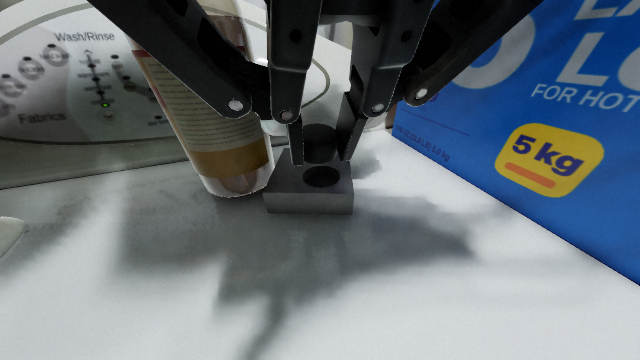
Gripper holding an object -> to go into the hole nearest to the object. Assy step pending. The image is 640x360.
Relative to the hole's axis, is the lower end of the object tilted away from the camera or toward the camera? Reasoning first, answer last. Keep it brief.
Lower end at [316, 151]
10 mm back along its center line: [317, 139]
If it were straight, that would be at [316, 138]
The difference has a component of 0.9 px toward the camera
At about 0.61 px/mm, that's 0.9 / 0.61 = 1.5 mm
Its upper end leans asin(1.5 / 10) = 9° that way, so its lower end points away from the camera
=> Away
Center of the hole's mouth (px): [321, 175]
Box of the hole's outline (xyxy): [302, 165, 340, 187]
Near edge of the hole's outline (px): [321, 187]
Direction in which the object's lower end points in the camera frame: [-0.03, 0.71, 0.71]
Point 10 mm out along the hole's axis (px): [321, 164]
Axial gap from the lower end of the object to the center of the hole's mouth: 22.1 mm
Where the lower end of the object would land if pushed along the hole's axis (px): [318, 176]
